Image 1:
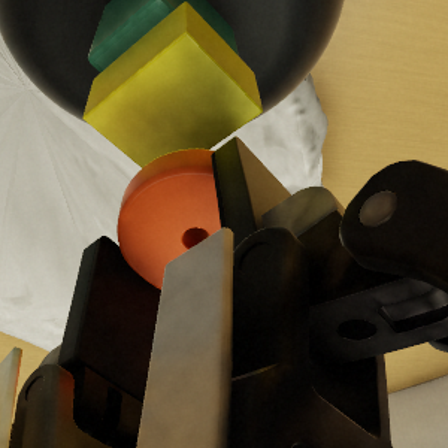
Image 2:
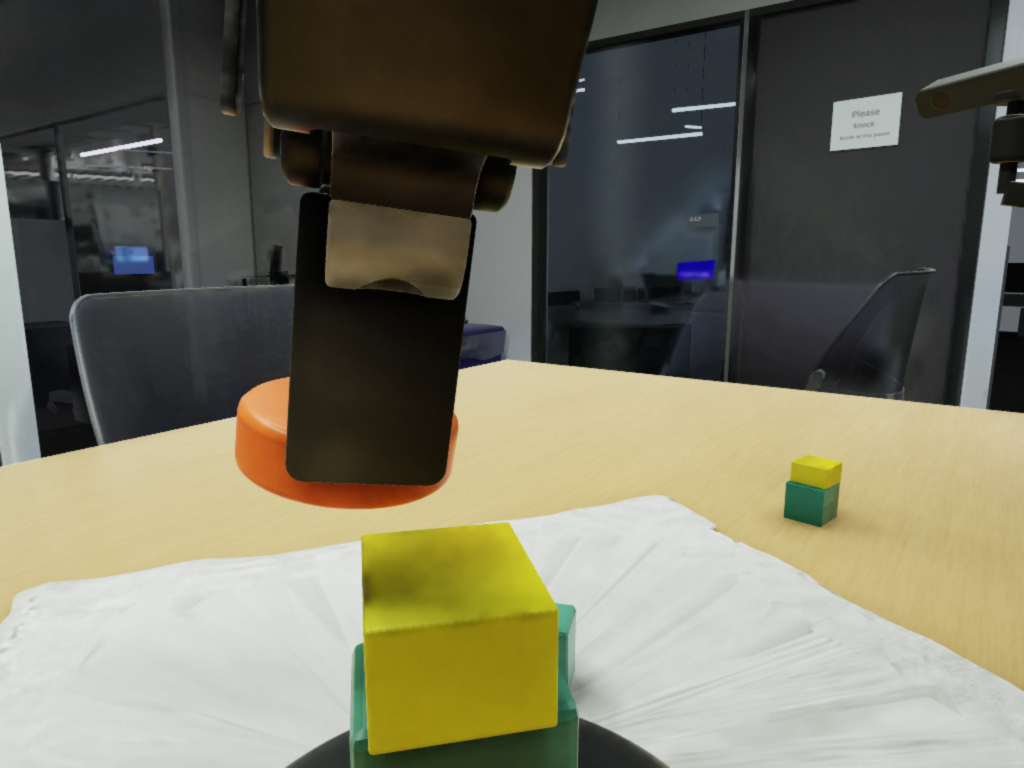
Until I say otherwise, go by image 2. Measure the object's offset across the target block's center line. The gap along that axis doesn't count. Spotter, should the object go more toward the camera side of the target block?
Yes
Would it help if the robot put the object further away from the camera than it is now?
No
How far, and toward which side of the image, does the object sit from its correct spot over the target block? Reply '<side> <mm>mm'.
left 17mm
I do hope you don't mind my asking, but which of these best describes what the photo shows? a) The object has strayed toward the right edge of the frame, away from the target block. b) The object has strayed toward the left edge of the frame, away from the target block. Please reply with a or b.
b
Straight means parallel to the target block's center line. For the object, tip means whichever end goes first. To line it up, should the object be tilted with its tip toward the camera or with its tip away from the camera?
Tilt it 7° with its tip toward the camera.
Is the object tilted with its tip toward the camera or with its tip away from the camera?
It's tilted 7° with its tip away from the camera.
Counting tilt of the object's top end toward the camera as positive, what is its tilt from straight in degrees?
7°
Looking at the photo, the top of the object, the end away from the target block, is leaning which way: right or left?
right
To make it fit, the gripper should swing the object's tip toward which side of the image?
Right
